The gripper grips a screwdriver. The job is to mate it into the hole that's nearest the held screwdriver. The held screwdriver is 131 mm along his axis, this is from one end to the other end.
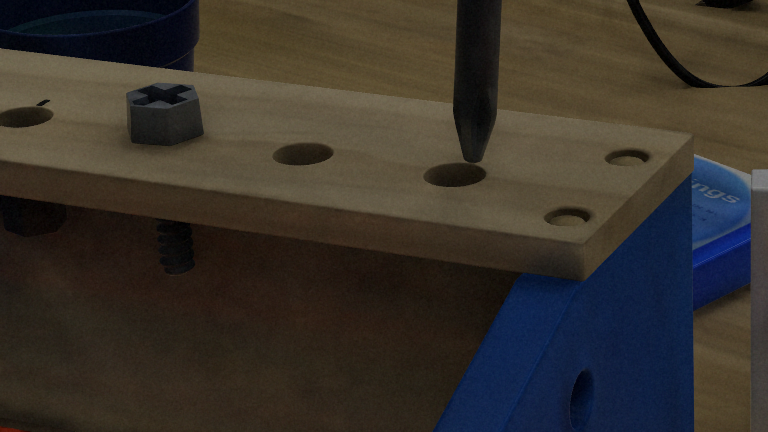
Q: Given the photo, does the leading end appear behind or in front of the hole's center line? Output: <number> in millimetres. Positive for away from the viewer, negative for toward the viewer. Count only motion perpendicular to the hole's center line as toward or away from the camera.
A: 2
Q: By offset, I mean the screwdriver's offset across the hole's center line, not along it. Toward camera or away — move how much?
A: 2 mm toward the camera.
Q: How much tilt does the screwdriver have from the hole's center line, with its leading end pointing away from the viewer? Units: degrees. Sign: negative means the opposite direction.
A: -2
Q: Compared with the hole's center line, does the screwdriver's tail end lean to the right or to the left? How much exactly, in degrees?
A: right, 5°
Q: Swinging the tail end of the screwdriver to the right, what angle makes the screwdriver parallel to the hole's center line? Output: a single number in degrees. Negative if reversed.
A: -5
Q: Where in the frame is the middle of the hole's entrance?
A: [454, 174]
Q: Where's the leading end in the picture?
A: [472, 161]
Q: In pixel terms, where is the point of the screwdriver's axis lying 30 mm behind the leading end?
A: [477, 39]
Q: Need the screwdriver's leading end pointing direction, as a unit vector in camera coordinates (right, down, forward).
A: [-0.03, 0.93, 0.36]
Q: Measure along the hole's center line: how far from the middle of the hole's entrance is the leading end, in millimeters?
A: 2 mm
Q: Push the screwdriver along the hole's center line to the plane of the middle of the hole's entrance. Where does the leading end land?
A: [473, 170]
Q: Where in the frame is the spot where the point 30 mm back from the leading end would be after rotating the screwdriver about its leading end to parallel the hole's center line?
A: [467, 40]
